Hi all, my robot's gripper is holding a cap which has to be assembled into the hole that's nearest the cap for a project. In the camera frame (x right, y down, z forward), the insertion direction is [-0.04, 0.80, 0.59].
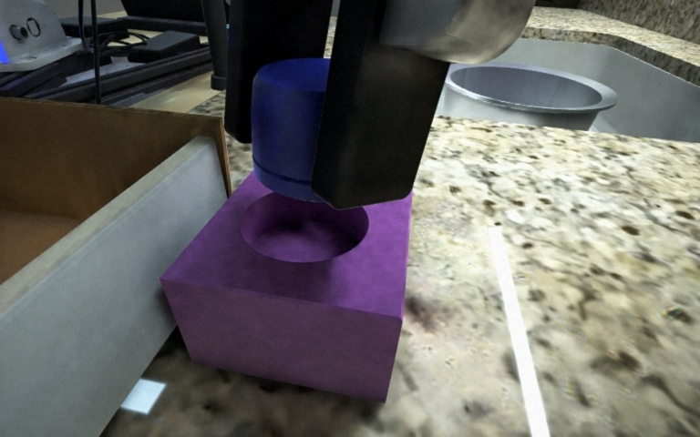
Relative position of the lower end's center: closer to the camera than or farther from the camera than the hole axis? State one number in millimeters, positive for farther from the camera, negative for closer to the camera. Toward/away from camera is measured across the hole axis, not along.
0.4
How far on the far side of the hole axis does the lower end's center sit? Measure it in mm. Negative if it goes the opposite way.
0.4
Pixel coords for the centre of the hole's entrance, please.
[305, 219]
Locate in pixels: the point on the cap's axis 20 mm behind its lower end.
[322, 80]
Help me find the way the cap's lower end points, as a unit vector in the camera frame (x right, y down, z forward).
[-0.04, 0.80, 0.60]
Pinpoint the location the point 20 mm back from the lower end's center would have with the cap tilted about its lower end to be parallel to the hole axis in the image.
[323, 80]
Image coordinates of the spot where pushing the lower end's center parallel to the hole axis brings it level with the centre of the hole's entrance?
[323, 218]
